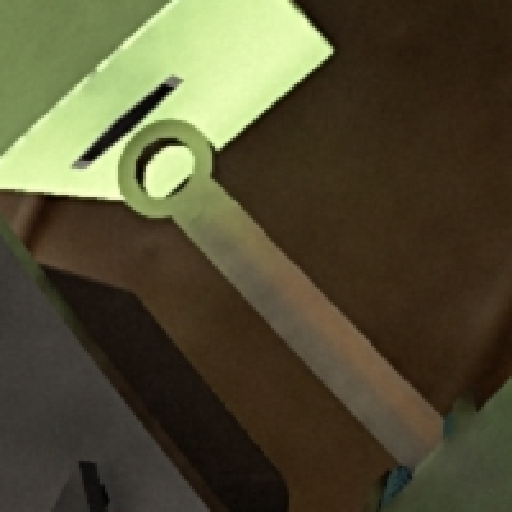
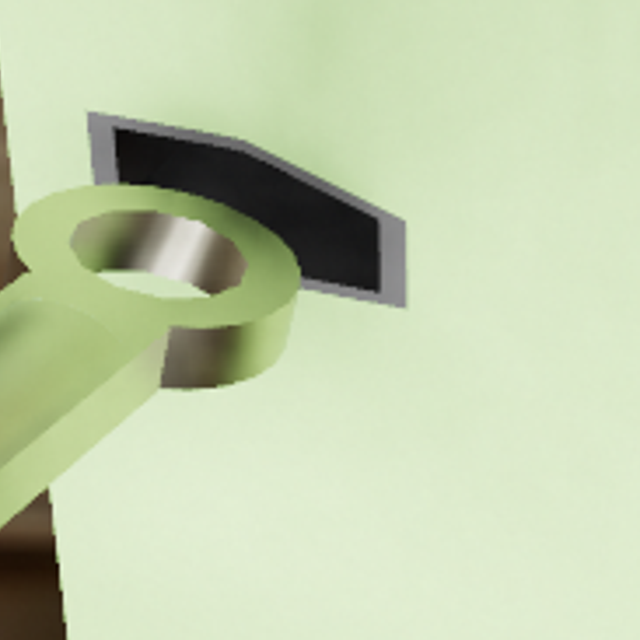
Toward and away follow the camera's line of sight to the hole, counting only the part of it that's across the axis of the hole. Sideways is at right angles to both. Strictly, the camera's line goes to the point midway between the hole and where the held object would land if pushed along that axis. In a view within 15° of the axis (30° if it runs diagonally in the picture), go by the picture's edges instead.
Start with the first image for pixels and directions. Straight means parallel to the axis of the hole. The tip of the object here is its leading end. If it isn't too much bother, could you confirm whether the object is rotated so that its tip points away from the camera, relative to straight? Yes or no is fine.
Yes
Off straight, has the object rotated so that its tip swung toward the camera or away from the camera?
Away from the camera
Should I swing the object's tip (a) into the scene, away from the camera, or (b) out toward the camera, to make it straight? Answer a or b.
b
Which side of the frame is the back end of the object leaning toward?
Right
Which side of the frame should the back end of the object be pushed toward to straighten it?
Left
